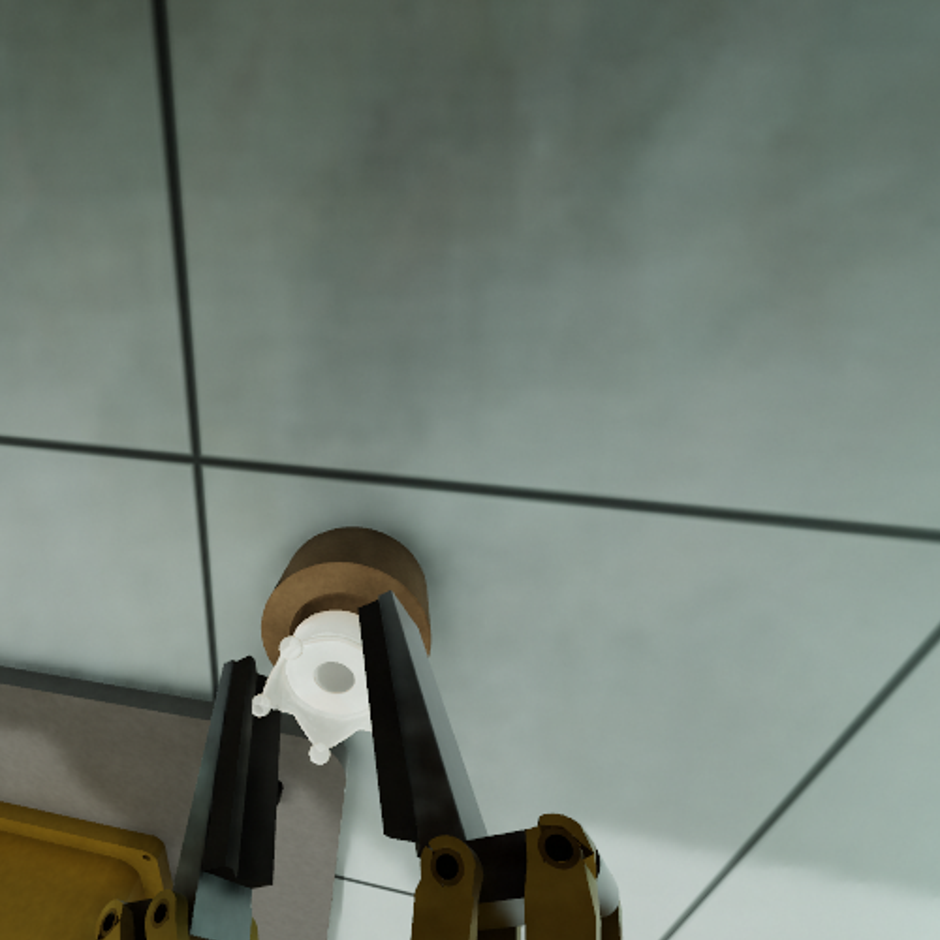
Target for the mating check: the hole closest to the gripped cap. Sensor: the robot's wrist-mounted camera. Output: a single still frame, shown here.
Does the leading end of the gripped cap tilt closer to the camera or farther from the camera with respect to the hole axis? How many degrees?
0°
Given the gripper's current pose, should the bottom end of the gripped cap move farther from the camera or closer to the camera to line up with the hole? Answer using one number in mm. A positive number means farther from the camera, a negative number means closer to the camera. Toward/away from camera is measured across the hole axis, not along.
3.4
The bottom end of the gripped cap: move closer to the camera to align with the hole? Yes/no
no
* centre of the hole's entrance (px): (342, 641)
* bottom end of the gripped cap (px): (339, 653)
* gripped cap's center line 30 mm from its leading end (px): (327, 706)
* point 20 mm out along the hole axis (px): (336, 670)
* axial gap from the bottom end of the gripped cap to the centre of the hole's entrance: 13.7 mm
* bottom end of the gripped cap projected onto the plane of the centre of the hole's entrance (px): (344, 634)
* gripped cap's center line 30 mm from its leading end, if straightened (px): (327, 706)
